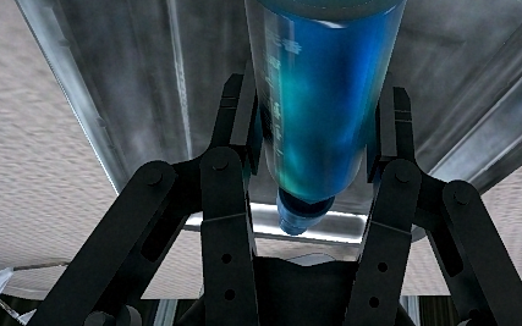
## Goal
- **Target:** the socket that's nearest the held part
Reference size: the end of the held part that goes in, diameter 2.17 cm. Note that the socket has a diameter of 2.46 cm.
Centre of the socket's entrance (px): (307, 190)
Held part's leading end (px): (312, 181)
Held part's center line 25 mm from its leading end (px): (314, 156)
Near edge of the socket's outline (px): (297, 212)
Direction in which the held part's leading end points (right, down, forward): [-0.09, 0.52, 0.85]
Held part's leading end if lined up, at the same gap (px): (311, 180)
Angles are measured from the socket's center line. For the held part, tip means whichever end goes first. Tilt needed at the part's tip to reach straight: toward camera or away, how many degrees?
Toward, 3°
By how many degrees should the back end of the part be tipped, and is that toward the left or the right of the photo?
8°, toward the right.
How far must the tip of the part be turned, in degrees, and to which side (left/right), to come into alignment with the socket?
8 degrees, left
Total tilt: 9°
